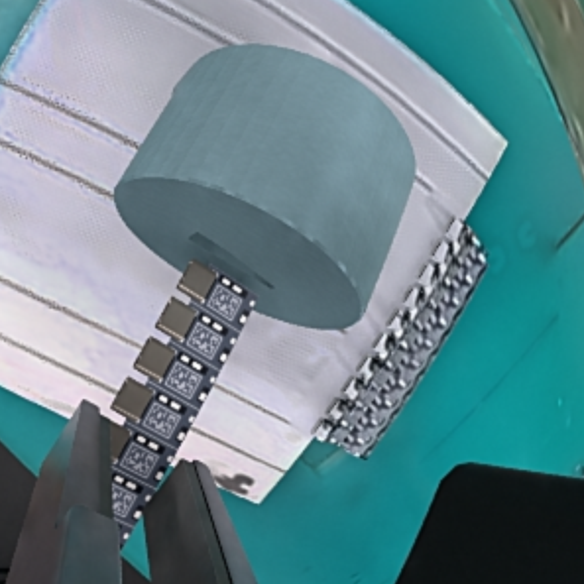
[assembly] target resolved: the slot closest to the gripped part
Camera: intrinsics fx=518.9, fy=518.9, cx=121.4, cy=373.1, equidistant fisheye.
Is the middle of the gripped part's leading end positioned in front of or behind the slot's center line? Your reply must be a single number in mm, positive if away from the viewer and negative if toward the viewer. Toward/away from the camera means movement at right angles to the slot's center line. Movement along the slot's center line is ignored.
6.8
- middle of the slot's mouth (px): [233, 261]
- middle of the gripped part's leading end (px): [227, 275]
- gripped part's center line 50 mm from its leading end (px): [132, 456]
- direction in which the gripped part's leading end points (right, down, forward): [0.47, -0.88, 0.06]
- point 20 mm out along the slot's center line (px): [195, 335]
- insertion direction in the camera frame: [0.48, -0.88, 0.05]
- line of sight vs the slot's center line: 70°
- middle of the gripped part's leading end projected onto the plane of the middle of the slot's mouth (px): [230, 270]
